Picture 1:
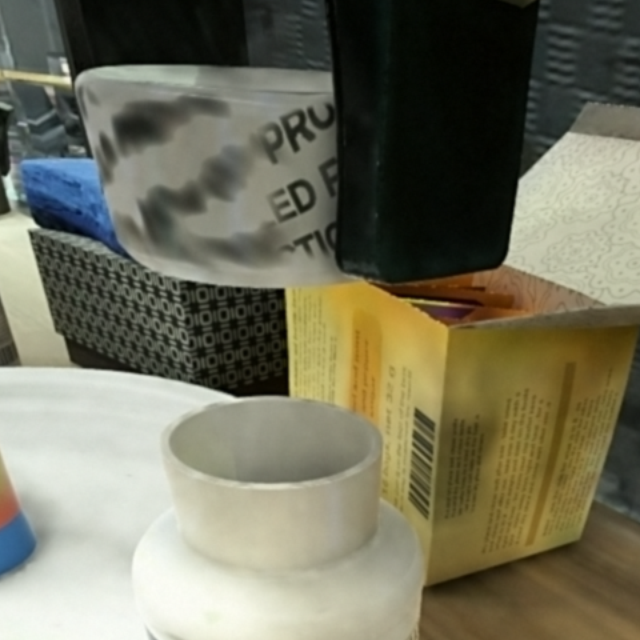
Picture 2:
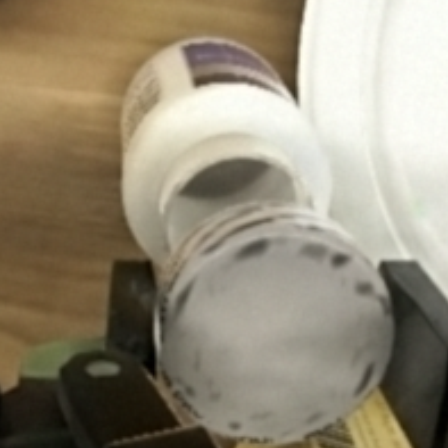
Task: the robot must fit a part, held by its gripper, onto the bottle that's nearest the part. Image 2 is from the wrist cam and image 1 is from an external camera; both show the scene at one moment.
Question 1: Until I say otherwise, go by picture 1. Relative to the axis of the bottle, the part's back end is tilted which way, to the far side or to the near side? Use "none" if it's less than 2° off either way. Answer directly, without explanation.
near side
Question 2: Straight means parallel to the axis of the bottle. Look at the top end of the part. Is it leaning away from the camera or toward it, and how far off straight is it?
Toward the camera, 3.1 degrees
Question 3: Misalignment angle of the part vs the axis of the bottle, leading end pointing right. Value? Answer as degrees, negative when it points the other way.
3.9
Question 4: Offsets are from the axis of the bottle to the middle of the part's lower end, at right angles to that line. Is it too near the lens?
No
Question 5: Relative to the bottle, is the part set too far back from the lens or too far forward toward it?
Too far back from the lens, 5 mm.
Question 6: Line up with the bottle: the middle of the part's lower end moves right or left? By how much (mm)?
3 mm left
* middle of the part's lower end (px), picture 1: (284,245)
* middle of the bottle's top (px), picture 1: (275,436)
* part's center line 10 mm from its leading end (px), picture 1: (272,151)
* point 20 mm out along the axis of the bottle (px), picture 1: (263,287)
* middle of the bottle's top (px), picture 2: (239,226)
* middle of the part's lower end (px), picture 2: (263,303)
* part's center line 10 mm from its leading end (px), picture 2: (272,325)
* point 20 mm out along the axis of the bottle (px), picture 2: (252,267)
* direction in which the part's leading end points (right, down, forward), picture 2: [0.02, -0.19, 0.98]
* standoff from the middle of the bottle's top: 24 mm
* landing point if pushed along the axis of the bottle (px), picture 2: (247,250)
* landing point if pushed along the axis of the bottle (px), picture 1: (295,423)
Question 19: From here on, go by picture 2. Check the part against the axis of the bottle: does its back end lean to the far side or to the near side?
near side
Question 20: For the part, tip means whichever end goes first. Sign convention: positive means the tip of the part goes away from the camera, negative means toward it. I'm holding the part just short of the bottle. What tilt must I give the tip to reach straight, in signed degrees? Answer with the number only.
-4.7
